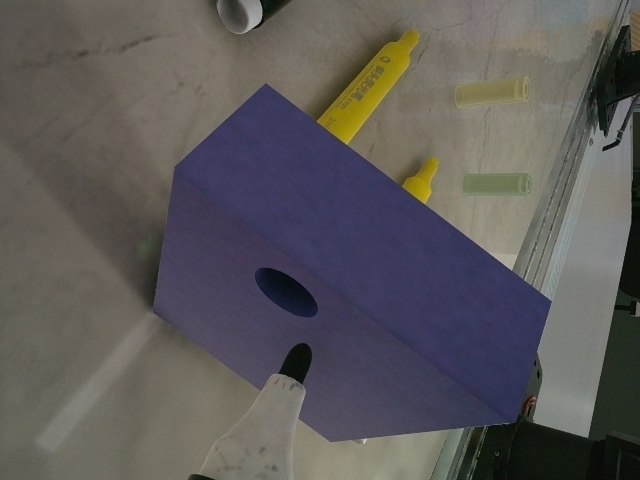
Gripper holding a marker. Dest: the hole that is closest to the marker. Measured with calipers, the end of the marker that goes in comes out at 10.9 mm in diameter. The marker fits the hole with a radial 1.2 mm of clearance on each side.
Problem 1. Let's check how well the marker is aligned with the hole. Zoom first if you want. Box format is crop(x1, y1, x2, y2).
crop(100, 160, 420, 480)
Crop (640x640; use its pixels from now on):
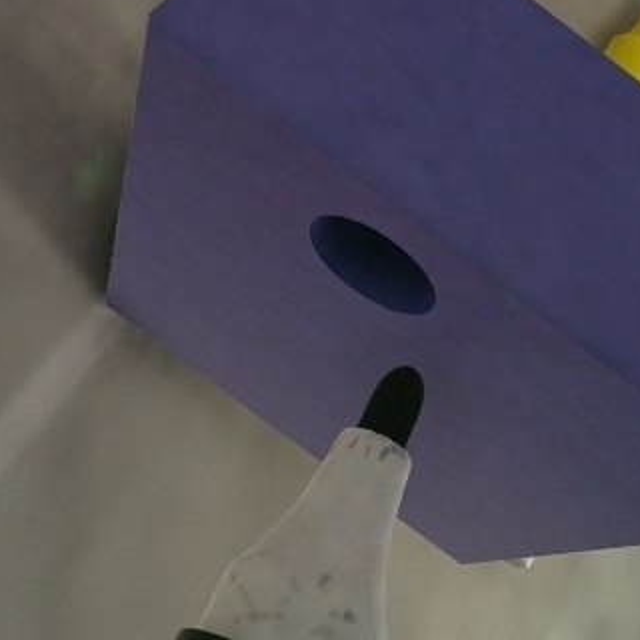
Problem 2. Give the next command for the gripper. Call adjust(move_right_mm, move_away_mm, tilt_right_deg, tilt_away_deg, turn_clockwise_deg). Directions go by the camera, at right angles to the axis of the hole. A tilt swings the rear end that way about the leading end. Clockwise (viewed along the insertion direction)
adjust(-8.0, -2.9, -7, 4, 0)
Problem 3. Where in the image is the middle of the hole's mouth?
(371, 266)
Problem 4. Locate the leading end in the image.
(411, 368)
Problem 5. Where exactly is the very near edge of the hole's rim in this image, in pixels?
(387, 237)
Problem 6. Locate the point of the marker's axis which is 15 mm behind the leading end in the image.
(340, 530)
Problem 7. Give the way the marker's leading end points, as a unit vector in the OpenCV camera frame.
[0.36, -0.72, 0.59]
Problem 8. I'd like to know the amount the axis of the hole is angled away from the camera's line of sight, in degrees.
66
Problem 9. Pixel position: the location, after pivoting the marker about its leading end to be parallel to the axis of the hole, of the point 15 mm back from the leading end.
(316, 519)
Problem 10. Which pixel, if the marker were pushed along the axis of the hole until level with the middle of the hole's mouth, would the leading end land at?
(437, 327)
